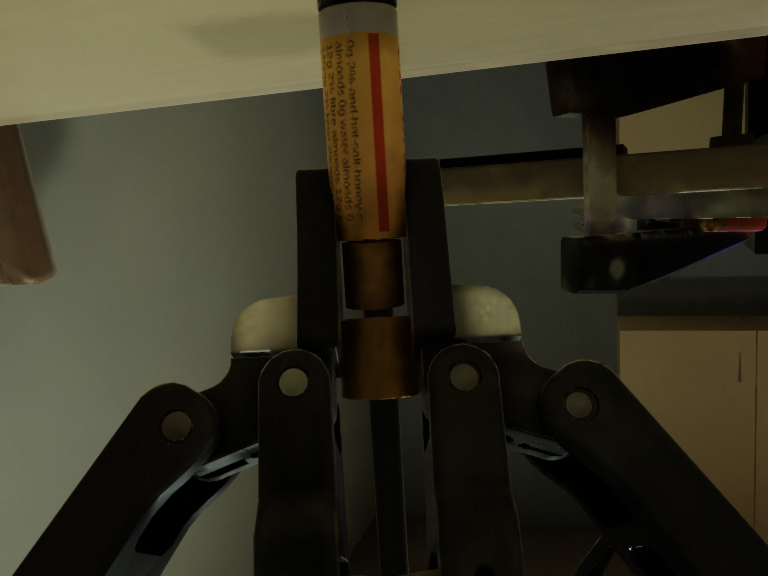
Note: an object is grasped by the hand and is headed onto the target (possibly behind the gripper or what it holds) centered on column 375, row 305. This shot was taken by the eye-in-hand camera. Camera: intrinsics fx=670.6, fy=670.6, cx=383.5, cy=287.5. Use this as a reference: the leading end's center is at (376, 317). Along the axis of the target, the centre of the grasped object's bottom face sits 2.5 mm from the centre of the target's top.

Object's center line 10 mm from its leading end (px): (379, 368)
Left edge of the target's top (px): (345, 306)
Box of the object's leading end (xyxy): [337, 315, 415, 320]
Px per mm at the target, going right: 5.1
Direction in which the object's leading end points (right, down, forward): [-0.06, -1.00, 0.06]
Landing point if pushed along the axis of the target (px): (375, 305)
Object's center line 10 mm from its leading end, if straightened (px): (379, 367)
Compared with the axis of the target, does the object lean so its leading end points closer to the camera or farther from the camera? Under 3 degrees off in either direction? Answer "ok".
Farther
